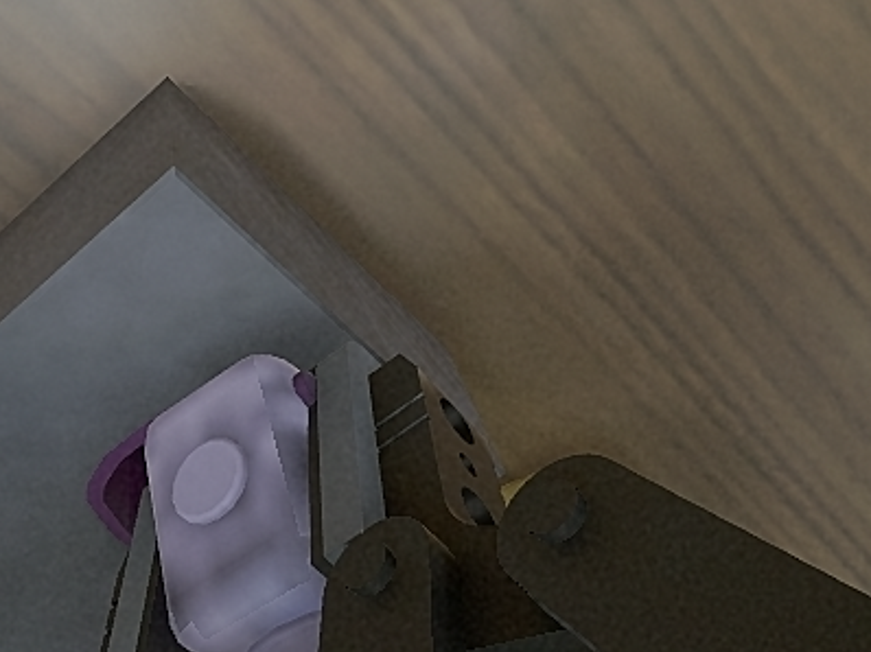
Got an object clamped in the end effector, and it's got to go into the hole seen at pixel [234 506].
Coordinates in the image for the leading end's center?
[271, 424]
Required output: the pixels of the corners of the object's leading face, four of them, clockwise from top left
[141, 419], [255, 335], [390, 429], [284, 499]
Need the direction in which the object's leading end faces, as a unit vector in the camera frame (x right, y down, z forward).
[-0.21, -0.65, 0.73]
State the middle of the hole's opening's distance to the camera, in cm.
16.7 cm
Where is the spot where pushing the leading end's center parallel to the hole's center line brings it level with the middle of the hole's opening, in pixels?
[260, 367]
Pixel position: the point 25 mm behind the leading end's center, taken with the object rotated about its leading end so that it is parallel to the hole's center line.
[296, 561]
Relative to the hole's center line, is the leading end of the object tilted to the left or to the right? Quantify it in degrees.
left, 3.2°
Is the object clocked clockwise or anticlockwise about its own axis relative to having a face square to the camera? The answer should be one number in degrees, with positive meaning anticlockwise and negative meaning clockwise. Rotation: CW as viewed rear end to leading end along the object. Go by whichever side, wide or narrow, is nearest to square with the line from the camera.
31.1
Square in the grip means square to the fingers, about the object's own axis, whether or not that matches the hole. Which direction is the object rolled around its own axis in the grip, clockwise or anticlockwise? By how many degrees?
clockwise, 0.4°
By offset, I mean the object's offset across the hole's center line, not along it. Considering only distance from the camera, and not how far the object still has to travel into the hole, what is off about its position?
It is too close to the camera
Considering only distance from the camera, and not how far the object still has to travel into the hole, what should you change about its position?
Move it farther from the camera
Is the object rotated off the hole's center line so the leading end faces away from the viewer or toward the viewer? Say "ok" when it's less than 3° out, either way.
toward
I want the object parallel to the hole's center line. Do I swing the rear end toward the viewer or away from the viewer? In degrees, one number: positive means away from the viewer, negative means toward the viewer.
-13.2
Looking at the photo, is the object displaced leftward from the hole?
No
